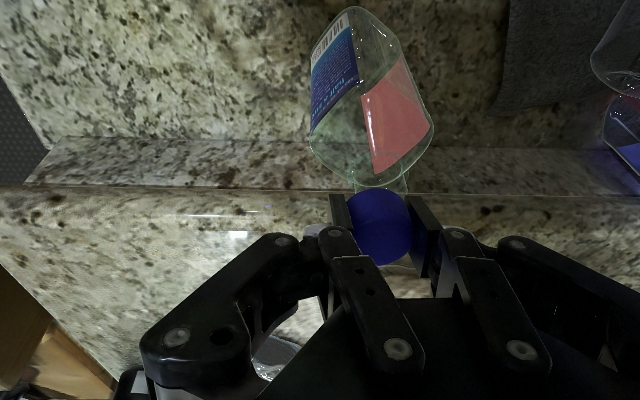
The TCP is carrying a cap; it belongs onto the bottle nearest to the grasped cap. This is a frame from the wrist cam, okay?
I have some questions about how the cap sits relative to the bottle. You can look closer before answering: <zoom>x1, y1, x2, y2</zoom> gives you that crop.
<zoom>280, 130, 430, 280</zoom>
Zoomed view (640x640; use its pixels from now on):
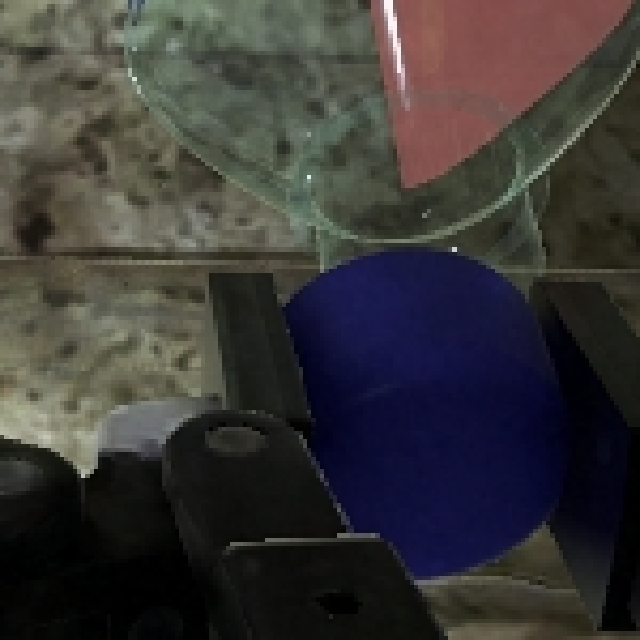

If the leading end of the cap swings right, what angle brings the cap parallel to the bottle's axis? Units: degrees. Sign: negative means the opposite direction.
3

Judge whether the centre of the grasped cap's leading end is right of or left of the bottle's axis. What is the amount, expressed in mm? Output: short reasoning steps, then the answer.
Leading end at (398, 366), bottle at (433, 277)
Gap along the axis ≈ 12.9 mm
Pushed straight on, it lands at (385, 283)
Its miss has a component of 47.9 px left
Scale that way ≈ 8.78 px/mm
Offset = 47.9 / 8.78 = 5.5 mm
=> Left, 5.5 mm

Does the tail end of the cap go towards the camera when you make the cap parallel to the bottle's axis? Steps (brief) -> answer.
Leading end at (398, 366)
20 mm back along its center line: (427, 489)
If it were straight, that would be at (421, 513)
The difference has a component of 20.6 px towards the camera
At about 6.06 px/mm, that's 20.6 / 6.06 = 3.4 mm
Its tail end leans asin(3.4 / 20) = 10° that way, so its leading end points away from the camera
=> No

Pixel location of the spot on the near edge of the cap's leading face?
(376, 250)

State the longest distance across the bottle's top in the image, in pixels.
225 px

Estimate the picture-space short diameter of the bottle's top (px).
156 px

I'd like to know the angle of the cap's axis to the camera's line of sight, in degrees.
39°

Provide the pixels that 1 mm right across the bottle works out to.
8.8

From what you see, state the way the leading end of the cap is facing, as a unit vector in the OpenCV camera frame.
[-0.02, -0.57, 0.82]
